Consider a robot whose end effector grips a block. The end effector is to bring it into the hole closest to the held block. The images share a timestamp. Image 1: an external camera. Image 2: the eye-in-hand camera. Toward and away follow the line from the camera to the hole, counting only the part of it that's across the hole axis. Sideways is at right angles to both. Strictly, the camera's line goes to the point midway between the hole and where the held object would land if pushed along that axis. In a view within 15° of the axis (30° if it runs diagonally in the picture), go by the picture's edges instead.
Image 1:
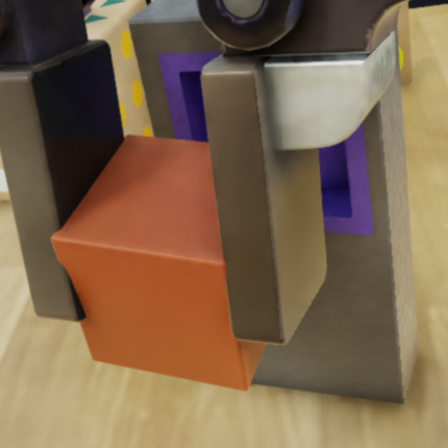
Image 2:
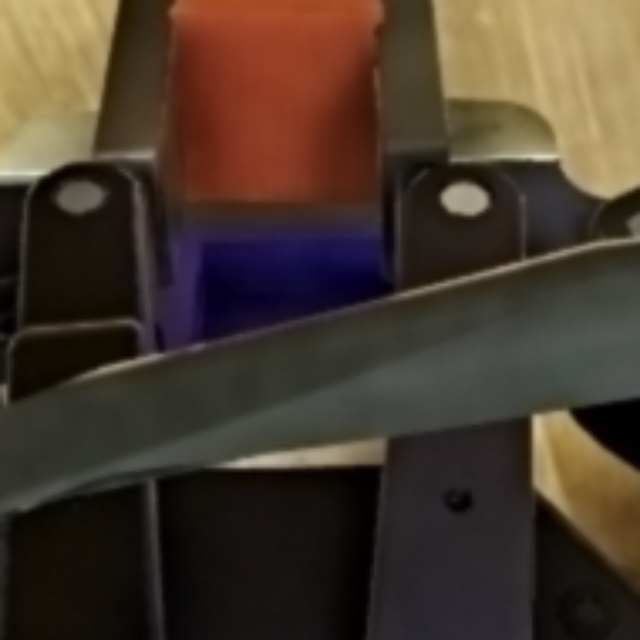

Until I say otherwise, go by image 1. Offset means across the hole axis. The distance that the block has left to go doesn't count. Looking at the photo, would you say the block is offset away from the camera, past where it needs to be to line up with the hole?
No
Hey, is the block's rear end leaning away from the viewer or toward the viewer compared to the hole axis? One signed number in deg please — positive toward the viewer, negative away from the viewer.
-6
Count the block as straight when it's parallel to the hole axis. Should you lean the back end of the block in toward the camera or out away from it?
toward
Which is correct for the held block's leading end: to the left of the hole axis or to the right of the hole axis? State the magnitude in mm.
left, 1.7 mm
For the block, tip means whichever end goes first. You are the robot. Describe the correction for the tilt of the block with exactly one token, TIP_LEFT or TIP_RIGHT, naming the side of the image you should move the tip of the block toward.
TIP_RIGHT
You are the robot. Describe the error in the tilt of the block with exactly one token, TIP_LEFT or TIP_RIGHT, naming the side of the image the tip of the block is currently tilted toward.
TIP_LEFT
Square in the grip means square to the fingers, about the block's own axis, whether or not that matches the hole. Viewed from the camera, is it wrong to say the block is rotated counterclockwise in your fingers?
Yes
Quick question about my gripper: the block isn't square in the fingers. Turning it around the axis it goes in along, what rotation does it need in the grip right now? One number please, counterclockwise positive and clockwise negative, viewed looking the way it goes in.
5°
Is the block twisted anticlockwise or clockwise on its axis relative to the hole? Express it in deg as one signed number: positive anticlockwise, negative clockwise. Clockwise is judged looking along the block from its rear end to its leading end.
-5
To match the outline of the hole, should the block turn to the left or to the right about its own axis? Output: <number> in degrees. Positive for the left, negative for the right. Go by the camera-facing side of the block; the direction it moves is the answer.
5
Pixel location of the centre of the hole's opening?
[266, 145]
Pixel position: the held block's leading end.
[212, 205]
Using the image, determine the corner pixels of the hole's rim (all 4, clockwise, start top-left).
[178, 71], [336, 68], [352, 217], [206, 210]
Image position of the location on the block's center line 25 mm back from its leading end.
[151, 317]
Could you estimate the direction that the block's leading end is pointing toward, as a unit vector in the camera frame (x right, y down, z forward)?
[0.33, -0.63, 0.70]
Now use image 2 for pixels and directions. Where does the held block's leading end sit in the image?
[290, 160]
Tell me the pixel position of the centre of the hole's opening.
[297, 301]
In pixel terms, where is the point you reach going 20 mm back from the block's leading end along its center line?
[286, 17]
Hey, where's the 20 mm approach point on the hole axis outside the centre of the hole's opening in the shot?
[292, 187]
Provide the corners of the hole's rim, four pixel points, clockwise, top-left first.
[200, 242], [394, 237], [406, 367], [187, 372]
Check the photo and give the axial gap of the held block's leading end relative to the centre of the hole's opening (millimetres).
26.1 mm
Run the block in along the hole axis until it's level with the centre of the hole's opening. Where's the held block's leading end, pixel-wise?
[297, 312]
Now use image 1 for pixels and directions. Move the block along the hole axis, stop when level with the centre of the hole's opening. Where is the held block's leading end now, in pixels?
[264, 132]
